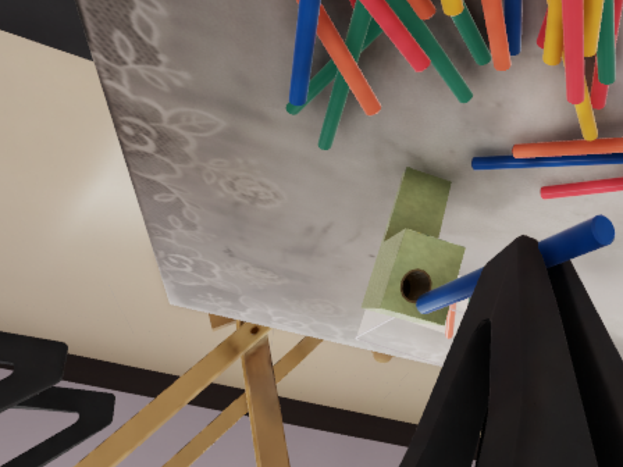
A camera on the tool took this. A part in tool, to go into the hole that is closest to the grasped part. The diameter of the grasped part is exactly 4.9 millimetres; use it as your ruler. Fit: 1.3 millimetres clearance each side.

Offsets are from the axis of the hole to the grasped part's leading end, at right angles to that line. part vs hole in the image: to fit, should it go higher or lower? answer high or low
high

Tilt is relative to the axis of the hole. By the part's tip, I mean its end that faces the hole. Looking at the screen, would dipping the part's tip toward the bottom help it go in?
No

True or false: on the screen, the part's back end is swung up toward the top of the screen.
True

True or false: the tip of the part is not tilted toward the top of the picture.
True

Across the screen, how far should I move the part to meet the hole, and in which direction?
1.1 mm to the left

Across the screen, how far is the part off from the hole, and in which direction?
1.1 mm to the right

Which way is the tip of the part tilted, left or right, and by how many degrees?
Left, 8 degrees

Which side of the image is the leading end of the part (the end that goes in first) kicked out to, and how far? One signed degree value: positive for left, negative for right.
8°

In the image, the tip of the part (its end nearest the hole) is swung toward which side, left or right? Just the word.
left
